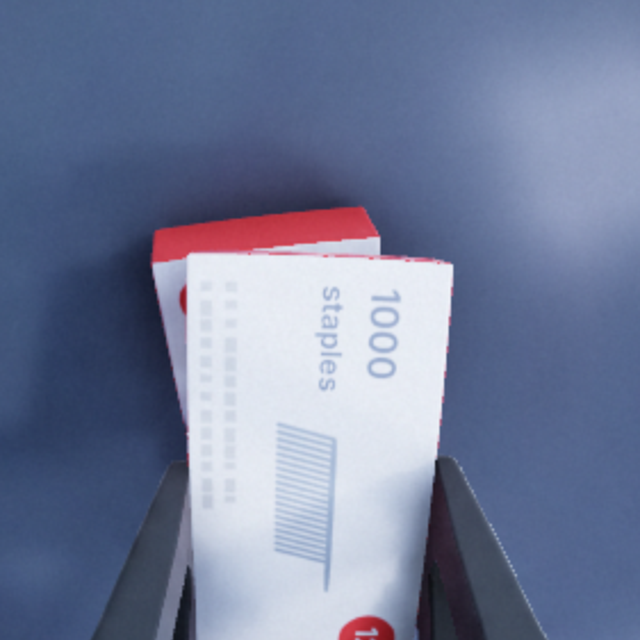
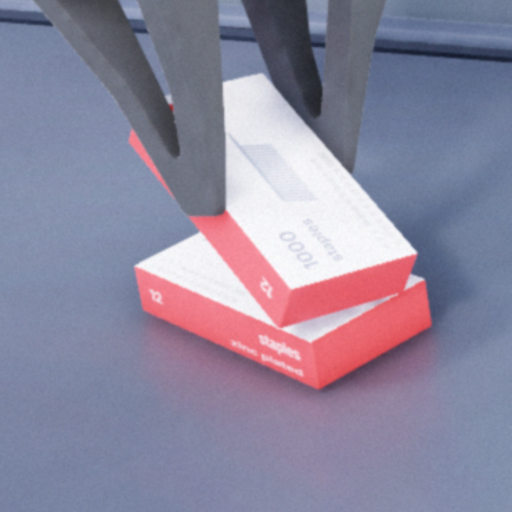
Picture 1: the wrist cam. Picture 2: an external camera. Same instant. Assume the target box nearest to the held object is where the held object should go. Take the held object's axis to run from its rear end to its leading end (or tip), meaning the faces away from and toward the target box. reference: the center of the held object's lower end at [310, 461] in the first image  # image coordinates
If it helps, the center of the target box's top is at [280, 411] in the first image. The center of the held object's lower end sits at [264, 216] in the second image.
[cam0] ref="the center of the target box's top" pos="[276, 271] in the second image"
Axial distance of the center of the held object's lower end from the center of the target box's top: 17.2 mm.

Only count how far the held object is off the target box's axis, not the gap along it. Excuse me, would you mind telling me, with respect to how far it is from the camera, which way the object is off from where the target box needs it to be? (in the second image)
Too near the camera
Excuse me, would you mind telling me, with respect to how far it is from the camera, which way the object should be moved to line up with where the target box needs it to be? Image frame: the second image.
Farther from the camera
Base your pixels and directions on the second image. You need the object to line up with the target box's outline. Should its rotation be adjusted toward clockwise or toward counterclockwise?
It should be adjusted toward counterclockwise.
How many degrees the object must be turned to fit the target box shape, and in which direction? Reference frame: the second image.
6° counterclockwise
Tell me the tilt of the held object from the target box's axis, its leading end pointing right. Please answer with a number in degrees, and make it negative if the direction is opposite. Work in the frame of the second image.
-20
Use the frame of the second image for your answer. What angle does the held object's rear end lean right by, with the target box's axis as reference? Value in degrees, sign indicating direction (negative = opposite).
20
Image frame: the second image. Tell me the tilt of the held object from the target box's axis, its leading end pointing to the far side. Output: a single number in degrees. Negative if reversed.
17
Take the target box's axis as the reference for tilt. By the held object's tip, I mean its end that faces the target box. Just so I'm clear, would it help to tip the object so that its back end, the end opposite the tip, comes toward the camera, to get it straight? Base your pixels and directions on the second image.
No
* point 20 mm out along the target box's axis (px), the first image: [295, 490]
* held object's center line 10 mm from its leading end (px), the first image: [311, 483]
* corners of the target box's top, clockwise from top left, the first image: [148, 261], [383, 234], [372, 517], [208, 540]
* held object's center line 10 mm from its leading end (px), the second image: [273, 185]
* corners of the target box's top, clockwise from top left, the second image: [131, 264], [245, 206], [427, 278], [310, 343]
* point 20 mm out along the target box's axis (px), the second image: [263, 197]
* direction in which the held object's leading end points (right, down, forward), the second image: [-0.22, 0.73, 0.65]
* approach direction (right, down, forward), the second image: [0.16, 0.89, 0.44]
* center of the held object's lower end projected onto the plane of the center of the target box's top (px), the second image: [274, 280]
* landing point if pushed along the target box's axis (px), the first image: [296, 396]
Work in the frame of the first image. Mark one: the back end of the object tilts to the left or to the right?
left
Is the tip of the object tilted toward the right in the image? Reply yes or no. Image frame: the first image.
yes
